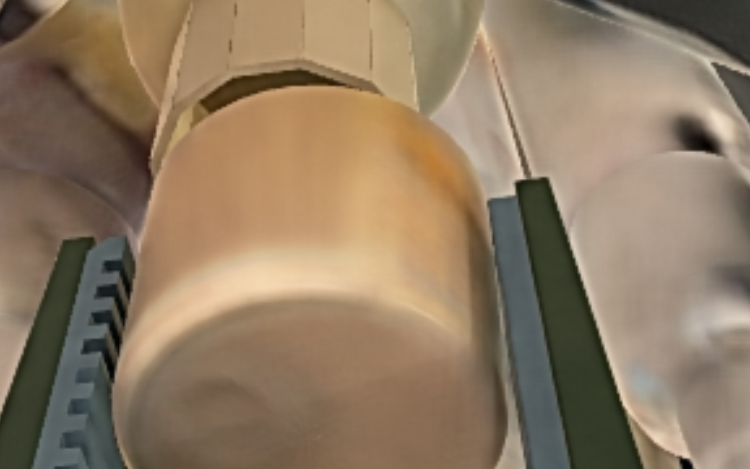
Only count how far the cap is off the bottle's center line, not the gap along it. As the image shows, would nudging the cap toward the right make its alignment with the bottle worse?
Yes

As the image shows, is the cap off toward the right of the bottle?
Yes
